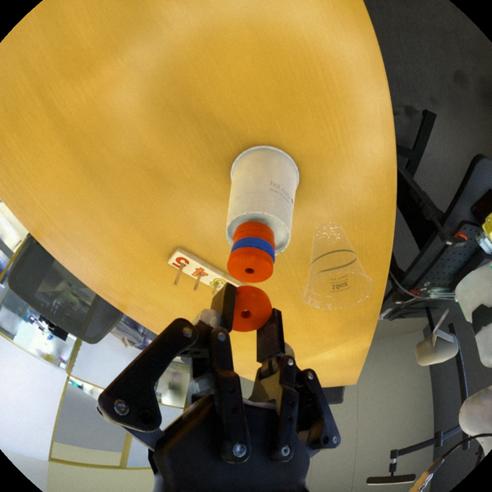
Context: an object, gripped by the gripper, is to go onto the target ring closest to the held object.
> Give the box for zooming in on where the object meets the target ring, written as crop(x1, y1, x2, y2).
crop(200, 240, 300, 340)
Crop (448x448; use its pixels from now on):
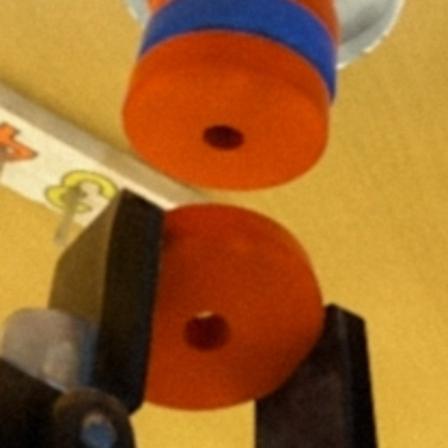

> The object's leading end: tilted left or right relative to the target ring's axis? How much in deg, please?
10 degrees left

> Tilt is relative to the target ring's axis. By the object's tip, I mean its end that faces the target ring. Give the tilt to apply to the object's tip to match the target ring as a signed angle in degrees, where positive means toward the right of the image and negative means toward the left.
+10°

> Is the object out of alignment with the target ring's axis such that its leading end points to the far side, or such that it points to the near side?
Far side

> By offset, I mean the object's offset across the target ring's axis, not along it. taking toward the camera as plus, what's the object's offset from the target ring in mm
-2.3 mm

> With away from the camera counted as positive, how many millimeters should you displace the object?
-2.3 mm

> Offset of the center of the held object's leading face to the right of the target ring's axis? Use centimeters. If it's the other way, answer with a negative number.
0.00
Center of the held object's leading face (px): [201, 293]
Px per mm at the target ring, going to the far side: 3.2
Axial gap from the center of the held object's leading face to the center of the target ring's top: 2.98 cm
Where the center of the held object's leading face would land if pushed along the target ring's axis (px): [222, 146]
